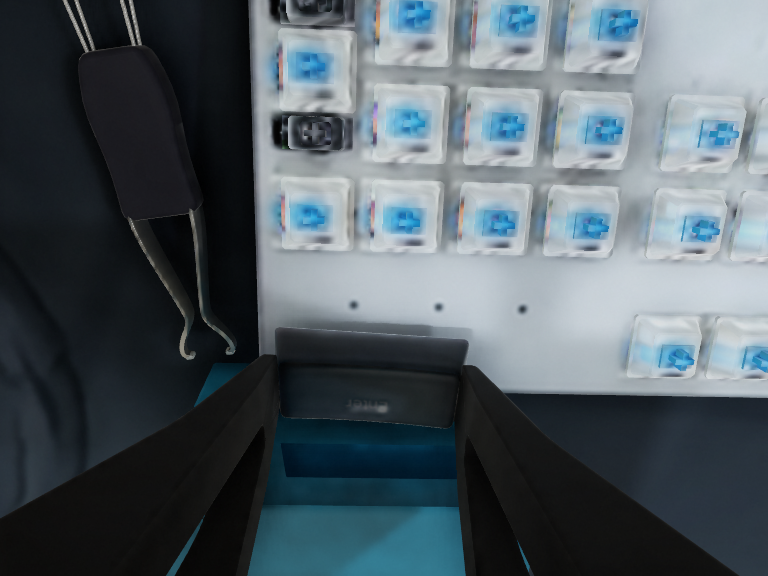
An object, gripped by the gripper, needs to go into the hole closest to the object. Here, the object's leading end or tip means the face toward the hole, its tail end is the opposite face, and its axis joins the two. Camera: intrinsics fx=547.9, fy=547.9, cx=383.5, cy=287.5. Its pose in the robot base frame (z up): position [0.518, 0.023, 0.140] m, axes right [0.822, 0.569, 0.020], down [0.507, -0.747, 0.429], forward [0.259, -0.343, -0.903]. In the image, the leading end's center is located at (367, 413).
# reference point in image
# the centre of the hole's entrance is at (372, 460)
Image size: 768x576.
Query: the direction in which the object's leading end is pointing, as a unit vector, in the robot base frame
[0.52, -0.85, -0.02]
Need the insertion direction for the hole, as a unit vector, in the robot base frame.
[0.54, -0.84, 0.00]
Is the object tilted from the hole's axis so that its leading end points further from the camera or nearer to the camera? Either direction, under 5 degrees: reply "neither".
neither
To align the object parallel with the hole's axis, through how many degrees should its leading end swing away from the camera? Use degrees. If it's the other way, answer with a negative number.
-1
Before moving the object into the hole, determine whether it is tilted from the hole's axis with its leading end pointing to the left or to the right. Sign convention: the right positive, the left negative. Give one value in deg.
-1
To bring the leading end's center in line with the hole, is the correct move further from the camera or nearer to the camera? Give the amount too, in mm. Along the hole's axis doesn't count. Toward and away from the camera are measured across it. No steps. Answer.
nearer, 0.2 mm
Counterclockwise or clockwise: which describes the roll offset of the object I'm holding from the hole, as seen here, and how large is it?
Clockwise, 3°.
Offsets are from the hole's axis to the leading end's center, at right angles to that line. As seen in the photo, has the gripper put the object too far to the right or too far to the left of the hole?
It has put it too far to the left.
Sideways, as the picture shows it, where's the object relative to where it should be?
Too far left
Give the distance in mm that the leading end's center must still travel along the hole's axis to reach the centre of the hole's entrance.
13.2 mm
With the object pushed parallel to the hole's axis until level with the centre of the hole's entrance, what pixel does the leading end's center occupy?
(365, 459)
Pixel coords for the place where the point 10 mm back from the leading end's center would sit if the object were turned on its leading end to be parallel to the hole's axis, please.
(368, 376)
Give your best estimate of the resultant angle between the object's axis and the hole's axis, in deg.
1 degree
